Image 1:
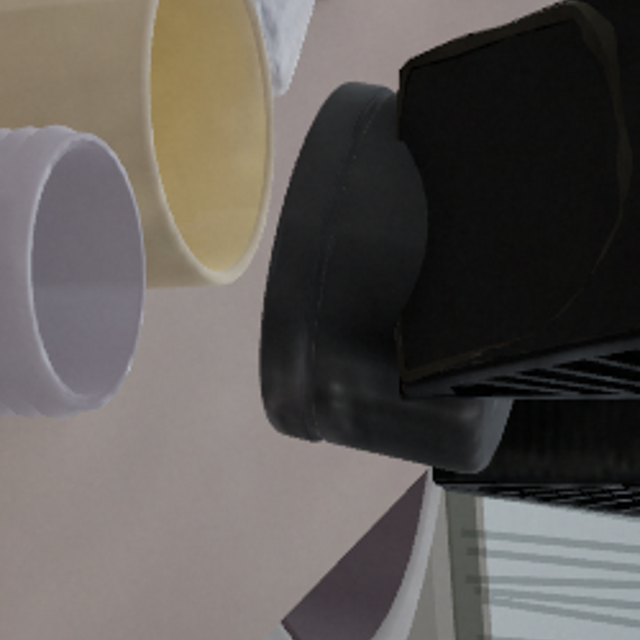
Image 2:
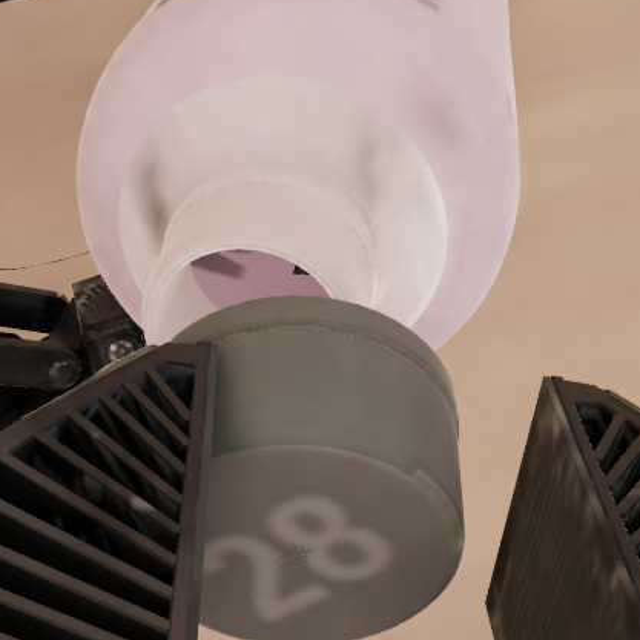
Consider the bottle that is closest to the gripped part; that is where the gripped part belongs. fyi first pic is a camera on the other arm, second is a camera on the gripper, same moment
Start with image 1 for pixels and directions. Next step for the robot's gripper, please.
Tilt the gripped part's tail end 13° up in the image and 4° towards the camera, pivoting on its leading end. Shift the gripped part 0.9 mm down in the image and 8.3 mm towards the camera. Then guide it straight on.
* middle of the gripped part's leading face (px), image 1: [315, 256]
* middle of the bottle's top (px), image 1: [90, 270]
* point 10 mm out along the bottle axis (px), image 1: [198, 269]
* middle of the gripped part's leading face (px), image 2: [297, 410]
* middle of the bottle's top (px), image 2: [247, 335]
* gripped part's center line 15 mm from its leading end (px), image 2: [296, 534]
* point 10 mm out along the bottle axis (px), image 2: [231, 385]
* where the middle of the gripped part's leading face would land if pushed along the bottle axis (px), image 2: [318, 319]
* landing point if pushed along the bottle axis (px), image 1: [130, 259]
